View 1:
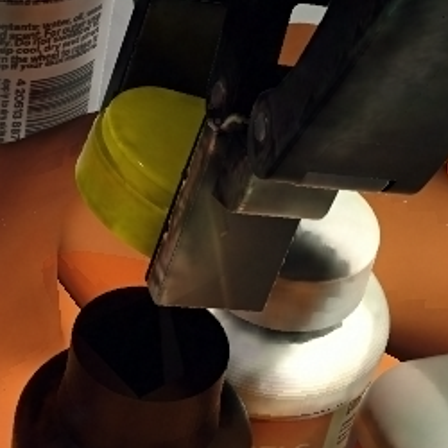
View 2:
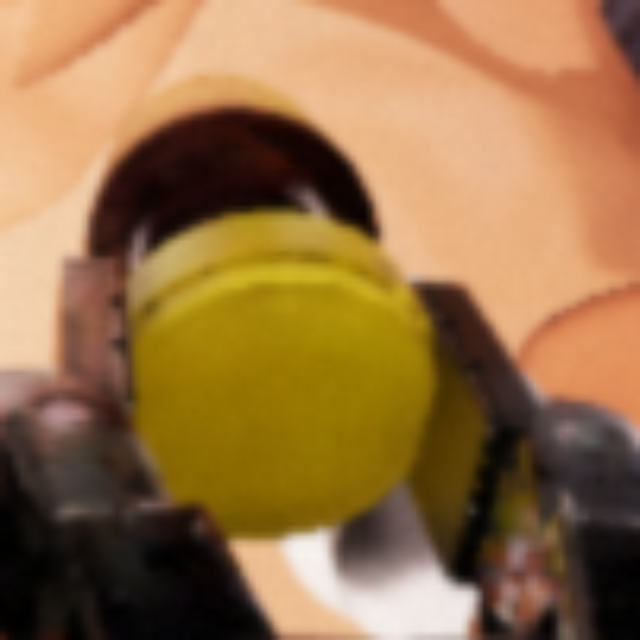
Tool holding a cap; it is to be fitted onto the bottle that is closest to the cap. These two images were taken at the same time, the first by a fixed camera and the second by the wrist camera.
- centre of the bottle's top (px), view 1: [151, 342]
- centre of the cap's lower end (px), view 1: [174, 209]
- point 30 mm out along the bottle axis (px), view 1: [172, 232]
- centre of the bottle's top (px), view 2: [241, 289]
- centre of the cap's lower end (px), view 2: [262, 352]
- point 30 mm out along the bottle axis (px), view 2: [253, 341]
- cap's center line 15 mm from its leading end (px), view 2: [276, 425]
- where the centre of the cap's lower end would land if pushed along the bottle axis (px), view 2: [246, 289]
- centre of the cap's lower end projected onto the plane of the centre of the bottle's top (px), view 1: [149, 339]
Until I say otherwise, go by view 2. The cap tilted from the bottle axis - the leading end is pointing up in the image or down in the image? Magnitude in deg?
up, 19.2 deg
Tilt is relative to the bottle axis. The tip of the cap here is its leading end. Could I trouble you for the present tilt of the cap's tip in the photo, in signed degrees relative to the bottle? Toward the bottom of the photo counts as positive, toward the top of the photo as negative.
-19.2°
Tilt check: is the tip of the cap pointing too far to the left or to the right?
left
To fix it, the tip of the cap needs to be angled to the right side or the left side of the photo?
It needs to be angled to the right side.
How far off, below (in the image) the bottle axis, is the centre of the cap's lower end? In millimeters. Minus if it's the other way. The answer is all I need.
0
